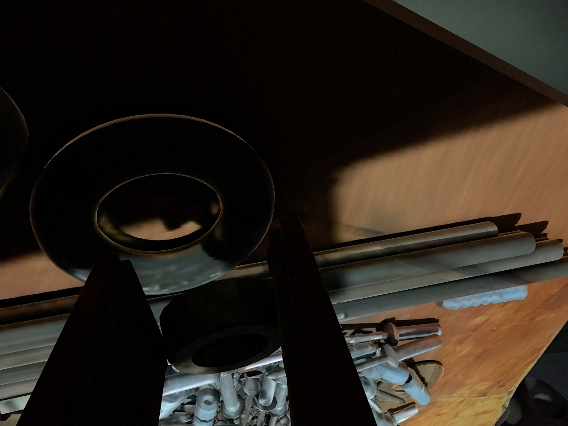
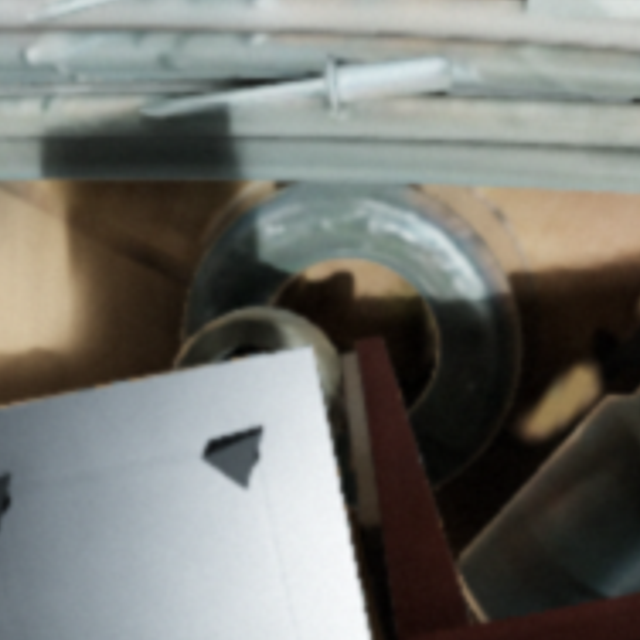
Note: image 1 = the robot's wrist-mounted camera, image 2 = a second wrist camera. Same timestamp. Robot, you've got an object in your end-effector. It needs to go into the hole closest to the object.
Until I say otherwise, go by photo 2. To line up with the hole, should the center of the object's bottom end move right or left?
Right
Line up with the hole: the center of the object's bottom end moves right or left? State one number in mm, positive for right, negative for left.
8.8
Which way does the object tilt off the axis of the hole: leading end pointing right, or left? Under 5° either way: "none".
none
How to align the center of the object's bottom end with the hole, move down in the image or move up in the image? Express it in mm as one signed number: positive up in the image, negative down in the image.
0.6
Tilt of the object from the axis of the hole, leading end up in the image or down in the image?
Down
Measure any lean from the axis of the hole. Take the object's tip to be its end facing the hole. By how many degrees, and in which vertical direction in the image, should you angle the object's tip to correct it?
8° up
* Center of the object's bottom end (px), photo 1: (221, 309)
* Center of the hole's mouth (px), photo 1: (162, 231)
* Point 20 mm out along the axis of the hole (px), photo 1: (173, 308)
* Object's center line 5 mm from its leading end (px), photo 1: (227, 334)
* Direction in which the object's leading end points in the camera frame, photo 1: [-0.26, -0.79, 0.55]
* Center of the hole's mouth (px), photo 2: (346, 352)
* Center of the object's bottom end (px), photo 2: (261, 393)
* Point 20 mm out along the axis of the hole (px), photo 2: (330, 385)
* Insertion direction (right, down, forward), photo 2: [0.13, -0.28, 0.95]
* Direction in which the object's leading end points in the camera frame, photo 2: [0.14, -0.14, 0.98]
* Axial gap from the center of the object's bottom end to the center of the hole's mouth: 22.7 mm
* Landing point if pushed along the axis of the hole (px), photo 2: (287, 355)
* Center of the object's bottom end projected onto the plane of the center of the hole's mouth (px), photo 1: (203, 223)
